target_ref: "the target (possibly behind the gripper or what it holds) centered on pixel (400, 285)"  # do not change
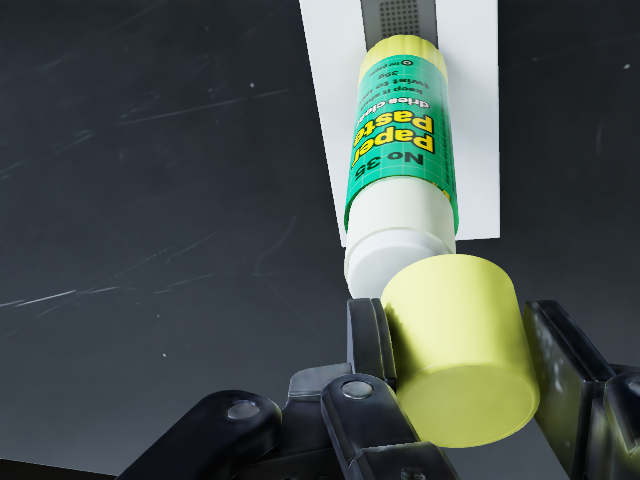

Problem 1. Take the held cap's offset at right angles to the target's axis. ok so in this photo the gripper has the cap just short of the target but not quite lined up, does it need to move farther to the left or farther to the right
farther to the left
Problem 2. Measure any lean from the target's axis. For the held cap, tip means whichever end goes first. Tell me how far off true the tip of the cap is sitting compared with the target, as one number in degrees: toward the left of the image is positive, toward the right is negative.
5°
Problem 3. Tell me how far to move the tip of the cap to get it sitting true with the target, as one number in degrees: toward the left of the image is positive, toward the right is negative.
-5°
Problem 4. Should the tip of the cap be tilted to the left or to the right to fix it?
The tip should be tilted to the right.
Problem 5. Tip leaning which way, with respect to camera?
Toward the camera.
